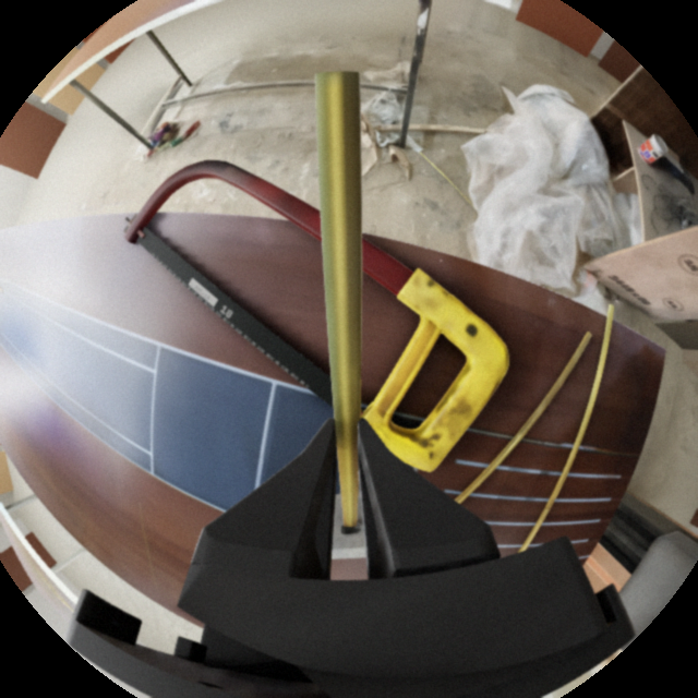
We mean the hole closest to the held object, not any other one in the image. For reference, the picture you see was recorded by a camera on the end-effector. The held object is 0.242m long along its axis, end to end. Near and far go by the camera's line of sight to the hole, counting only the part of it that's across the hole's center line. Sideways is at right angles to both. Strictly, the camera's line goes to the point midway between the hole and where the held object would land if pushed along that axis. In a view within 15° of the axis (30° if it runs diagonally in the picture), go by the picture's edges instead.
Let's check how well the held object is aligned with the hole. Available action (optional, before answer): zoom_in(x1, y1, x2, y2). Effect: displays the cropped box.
zoom_in(290, 450, 400, 560)
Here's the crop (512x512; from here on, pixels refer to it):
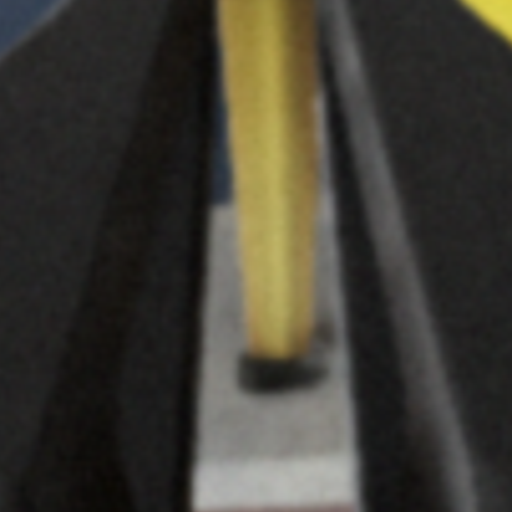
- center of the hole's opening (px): (282, 366)
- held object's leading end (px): (279, 344)
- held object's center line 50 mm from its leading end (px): (275, 232)
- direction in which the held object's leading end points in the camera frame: [0.01, 0.80, 0.59]
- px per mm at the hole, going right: 6.1
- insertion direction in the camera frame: [0.23, 0.88, 0.41]
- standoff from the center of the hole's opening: 2 mm
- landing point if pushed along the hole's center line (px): (282, 350)
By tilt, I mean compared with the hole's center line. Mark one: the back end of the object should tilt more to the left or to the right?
left
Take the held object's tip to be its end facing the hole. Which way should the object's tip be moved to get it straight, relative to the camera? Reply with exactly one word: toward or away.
toward
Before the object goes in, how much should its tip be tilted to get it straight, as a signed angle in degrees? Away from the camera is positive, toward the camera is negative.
-15°
